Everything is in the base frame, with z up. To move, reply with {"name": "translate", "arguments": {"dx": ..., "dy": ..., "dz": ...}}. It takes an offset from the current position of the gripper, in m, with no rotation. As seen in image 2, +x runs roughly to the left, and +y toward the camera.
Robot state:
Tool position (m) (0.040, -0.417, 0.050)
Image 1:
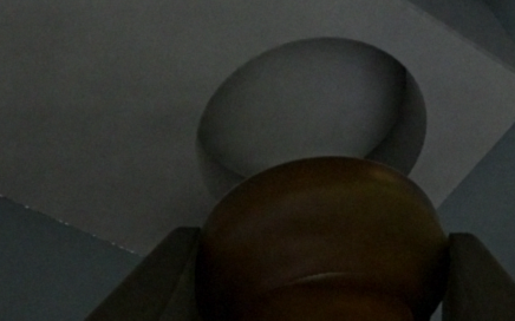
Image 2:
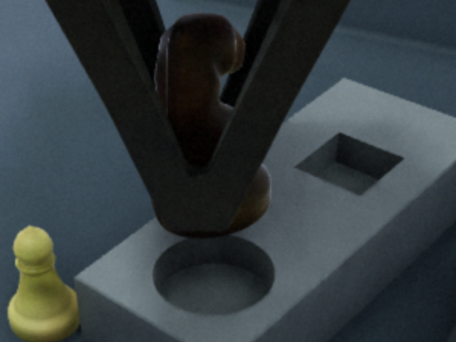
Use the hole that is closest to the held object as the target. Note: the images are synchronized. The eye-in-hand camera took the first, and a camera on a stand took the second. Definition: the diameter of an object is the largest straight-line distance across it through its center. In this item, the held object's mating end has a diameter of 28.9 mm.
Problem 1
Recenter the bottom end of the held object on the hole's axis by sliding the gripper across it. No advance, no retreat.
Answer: {"name": "translate", "arguments": {"dx": 0.000, "dy": 0.003, "dz": 0.000}}
